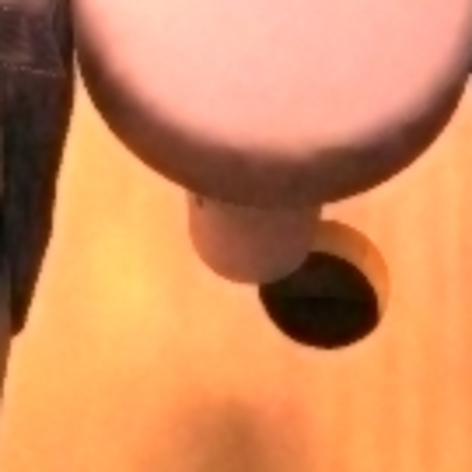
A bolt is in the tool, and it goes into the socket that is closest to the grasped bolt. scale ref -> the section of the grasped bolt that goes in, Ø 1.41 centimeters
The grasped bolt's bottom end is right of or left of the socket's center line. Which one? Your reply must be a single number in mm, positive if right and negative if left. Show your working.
Lower end at [252, 224], socket at [324, 282]
Gap along the axis ≈ 30.2 mm
Pushed straight in, it lands at [239, 313]
Its miss has a component of 77.4 px left
Scale that way ≈ 8.21 px/mm
Offset = 77.4 / 8.21 = 9.4 mm
Final answer: -9.4
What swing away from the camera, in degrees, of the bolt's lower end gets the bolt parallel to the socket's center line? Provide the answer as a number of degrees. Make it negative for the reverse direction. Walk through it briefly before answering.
Lower end at [252, 224]
30 mm back along its center line: [264, 103]
If it were straight, that would be at [268, 107]
The difference has a component of 3.6 px farther from the camera
At about 9.9 px/mm, that's 3.6 / 9.9 = 0.4 mm
Its top leans asin(0.4 / 30) = 1° that way, so its lower end points closer to the camera
Final answer: 1
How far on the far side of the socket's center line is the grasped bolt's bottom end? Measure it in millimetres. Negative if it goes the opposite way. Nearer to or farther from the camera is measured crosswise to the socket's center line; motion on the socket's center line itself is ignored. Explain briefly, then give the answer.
Lower end at [252, 224], socket at [324, 282]
Gap along the axis ≈ 30.2 mm
Pushed straight in, it lands at [239, 313]
Its miss has a component of 48.7 px closer to the camera
Scale that way ≈ 7.94 px/mm
Offset = 48.7 / 7.94 = 6.1 mm
Final answer: -6.1
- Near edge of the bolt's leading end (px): [239, 285]
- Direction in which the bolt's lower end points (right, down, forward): [-0.01, 0.55, 0.83]
